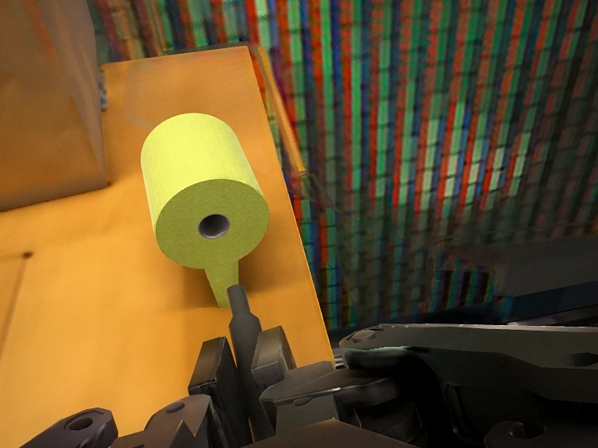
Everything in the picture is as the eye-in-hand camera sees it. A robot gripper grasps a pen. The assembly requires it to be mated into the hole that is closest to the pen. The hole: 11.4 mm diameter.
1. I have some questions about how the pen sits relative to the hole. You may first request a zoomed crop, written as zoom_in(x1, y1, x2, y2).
zoom_in(150, 190, 360, 400)
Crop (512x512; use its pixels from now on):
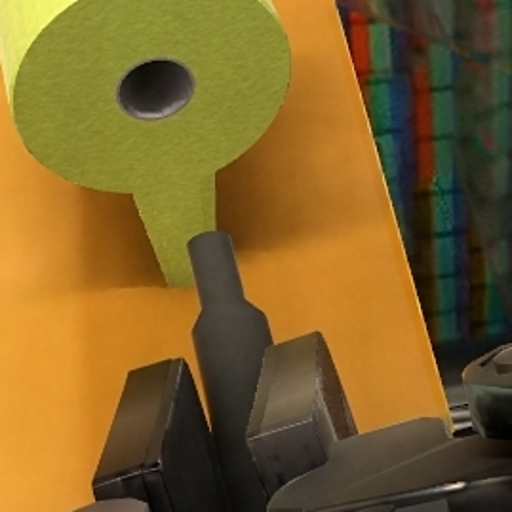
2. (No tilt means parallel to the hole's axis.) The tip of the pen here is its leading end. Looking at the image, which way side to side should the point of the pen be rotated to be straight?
Left
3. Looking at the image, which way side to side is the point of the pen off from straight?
Right
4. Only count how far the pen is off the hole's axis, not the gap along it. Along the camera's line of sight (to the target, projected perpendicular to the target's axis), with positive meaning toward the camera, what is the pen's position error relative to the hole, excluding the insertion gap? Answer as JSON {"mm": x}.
{"mm": 2.5}
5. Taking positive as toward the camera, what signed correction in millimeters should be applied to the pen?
-2.5 mm
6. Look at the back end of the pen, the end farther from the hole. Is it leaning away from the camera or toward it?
Away
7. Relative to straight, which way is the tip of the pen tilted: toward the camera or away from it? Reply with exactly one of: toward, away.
toward
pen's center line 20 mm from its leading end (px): (240, 376)
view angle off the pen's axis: 59.1°
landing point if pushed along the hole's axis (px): (154, 77)
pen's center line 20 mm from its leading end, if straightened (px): (245, 356)
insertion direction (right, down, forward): [-0.31, -0.61, 0.73]
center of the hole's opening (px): (155, 89)
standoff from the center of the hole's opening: 36.5 mm
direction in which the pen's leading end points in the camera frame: [-0.27, -0.77, 0.58]
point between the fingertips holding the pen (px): (253, 414)
